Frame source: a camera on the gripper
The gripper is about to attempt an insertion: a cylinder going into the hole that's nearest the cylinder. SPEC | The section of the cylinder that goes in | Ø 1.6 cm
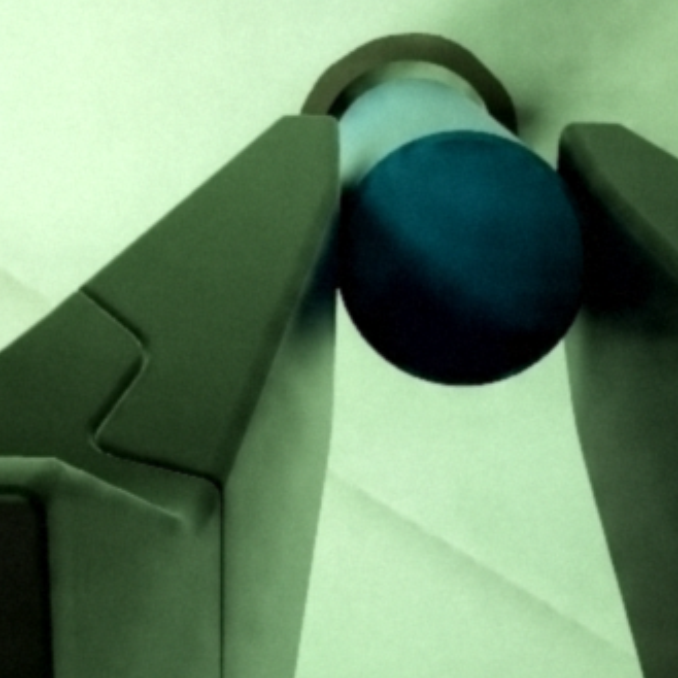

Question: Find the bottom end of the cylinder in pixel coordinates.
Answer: [413, 161]

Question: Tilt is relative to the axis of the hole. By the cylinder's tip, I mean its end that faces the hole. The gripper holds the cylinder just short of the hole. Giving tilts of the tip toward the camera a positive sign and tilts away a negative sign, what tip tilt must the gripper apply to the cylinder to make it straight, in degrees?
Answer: +12.6°

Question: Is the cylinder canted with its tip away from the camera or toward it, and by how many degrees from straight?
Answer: Tip away from the camera, 12.6°

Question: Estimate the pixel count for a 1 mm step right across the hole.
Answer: 10.2

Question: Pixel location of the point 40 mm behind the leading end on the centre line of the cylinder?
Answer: [450, 230]

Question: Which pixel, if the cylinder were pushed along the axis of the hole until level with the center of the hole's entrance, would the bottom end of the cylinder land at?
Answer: [409, 146]

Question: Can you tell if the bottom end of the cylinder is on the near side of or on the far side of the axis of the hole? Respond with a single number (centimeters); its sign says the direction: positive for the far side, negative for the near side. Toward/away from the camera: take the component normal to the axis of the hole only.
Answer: 0.02

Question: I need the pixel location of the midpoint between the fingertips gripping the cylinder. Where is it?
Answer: [426, 190]

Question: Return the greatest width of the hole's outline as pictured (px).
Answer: 175 px

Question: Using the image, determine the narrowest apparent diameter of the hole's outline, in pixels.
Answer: 166 px

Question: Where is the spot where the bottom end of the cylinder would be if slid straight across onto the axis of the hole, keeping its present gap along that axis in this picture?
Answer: [410, 159]

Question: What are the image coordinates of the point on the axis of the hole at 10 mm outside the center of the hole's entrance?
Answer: [416, 180]
